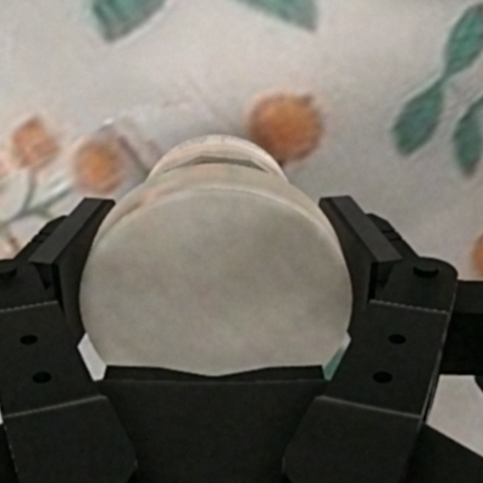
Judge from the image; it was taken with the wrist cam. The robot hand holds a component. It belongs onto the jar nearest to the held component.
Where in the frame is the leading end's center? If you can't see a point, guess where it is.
[216, 282]

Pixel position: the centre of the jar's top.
[216, 248]

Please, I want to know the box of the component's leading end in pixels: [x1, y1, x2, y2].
[90, 163, 343, 380]

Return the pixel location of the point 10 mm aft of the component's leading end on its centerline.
[215, 307]

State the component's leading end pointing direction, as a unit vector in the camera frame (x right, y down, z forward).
[0.02, -0.21, 0.98]

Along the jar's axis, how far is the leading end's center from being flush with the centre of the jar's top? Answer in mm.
27.1 mm

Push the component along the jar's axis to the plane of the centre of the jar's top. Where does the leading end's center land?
[216, 247]

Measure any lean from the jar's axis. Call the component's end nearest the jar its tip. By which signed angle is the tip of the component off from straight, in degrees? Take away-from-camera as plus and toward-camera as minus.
-11°
